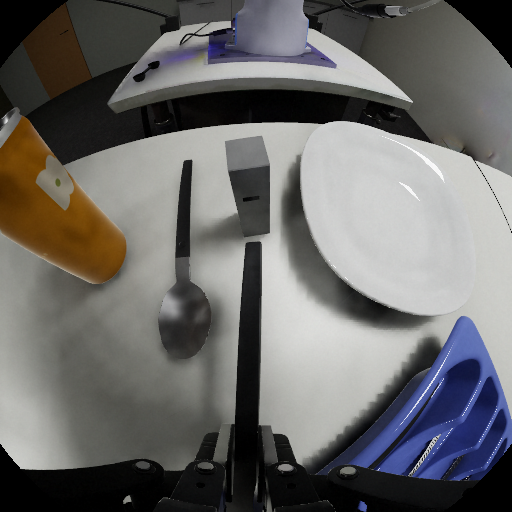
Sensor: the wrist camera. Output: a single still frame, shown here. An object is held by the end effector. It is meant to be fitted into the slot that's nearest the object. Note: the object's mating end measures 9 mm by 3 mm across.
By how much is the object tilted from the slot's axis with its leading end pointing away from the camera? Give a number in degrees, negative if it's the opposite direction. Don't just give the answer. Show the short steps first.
If it were straight, the object would be seen about 66° from end-on
It's seen about 64° from end-on
Its tail end leans 66 - 64 = 2° closer to the camera, so its leading end points farther from the camera
Answer: 2

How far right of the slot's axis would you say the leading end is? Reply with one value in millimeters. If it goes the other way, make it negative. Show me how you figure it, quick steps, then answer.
Leading end at (253, 242), slot at (251, 198)
Gap along the axis ≈ 32.4 mm
Pushed straight in, it lands at (246, 193)
Its miss has a component of 4.1 px left
Scale that way ≈ 1.64 px/mm
Offset = 4.1 / 1.64 = 2.5 mm
Answer: -2.5

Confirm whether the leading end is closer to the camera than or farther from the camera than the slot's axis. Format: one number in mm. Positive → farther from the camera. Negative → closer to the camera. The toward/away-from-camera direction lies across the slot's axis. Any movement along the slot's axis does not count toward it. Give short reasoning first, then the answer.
Leading end at (253, 242), slot at (251, 198)
Gap along the axis ≈ 32.4 mm
Pushed straight in, it lands at (246, 193)
Its miss has a component of 6.2 px closer to the camera
Scale that way ≈ 0.96 px/mm
Offset = 6.2 / 0.96 = 6.5 mm
Answer: -6.5

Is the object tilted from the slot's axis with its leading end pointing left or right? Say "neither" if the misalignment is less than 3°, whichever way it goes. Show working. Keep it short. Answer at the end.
Leading end at (253, 242)
50 mm back along its center line: (249, 339)
If it were straight, that would be at (269, 338)
The difference has a component of 19.4 px left
At about 2.14 px/mm, that's 19.4 / 2.14 = 9.1 mm
Its tail end leans asin(9.1 / 50) = 10° that way, so its leading end points right
Answer: right

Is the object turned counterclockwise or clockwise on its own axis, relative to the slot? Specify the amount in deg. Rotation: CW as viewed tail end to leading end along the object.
Hard to tell from this view: somewhere between 12° clockwise and 16° counterclockwise. I'd look again from closer, or from another side.
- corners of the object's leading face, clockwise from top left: (245, 241), (261, 240), (262, 242), (247, 243)
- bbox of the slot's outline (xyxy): [242, 195, 259, 202]
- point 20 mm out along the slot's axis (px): (255, 226)
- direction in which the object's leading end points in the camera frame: [0.04, -0.92, 0.38]
